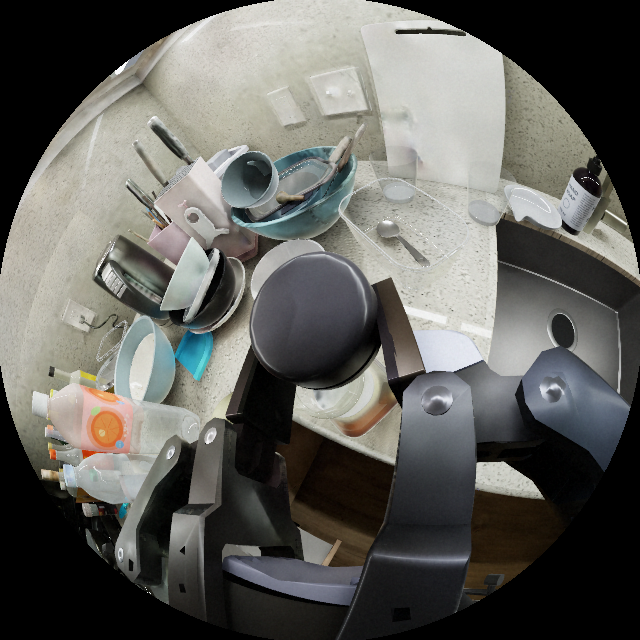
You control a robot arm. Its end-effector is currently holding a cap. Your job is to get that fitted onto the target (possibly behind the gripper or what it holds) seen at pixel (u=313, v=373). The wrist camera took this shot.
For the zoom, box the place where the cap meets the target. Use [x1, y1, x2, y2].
[240, 210, 450, 420]
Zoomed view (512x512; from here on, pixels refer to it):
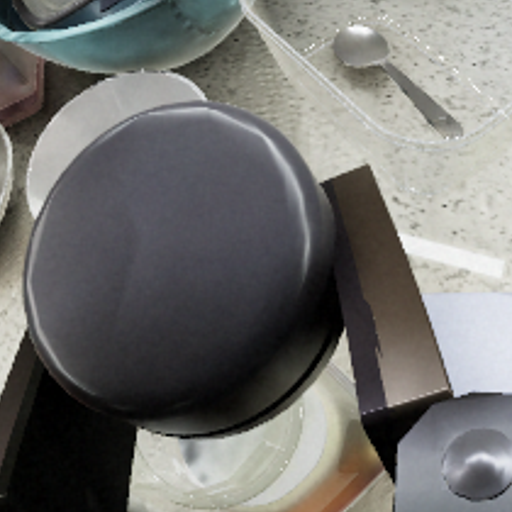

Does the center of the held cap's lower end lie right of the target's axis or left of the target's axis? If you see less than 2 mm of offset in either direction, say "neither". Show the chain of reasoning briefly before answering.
Leading end at [202, 285], target at [179, 398]
Gap along the axis ≈ 22.1 mm
Pushed straight on, it lands at [244, 330]
Its miss has a component of 65.9 px right
Scale that way ≈ 5.68 px/mm
Offset = 65.9 / 5.68 = 11.6 mm
Answer: Right

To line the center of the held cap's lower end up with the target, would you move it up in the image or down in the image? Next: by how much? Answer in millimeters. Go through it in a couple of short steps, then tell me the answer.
Leading end at [202, 285], target at [179, 398]
Gap along the axis ≈ 22.1 mm
Pushed straight on, it lands at [244, 330]
Its miss has a component of 62.9 px up in the image
Scale that way ≈ 5.75 px/mm
Offset = 62.9 / 5.75 = 10.9 mm
Answer: Down, 10.9 mm

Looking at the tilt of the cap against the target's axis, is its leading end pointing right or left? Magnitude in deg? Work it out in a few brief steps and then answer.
Leading end at [202, 285]
10 mm back along its center line: [167, 257]
If it were straight, that would be at [175, 255]
The difference has a component of 8.1 px left
At about 8.06 px/mm, that's 8.1 / 8.06 = 1.0 mm
Its back end leans asin(1.0 / 10) = 6° that way, so its leading end points right
Answer: Right, 6 deg
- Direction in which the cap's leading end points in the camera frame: [0.42, 0.35, 0.83]
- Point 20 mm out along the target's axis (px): [127, 375]
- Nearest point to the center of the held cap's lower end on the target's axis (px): [120, 372]
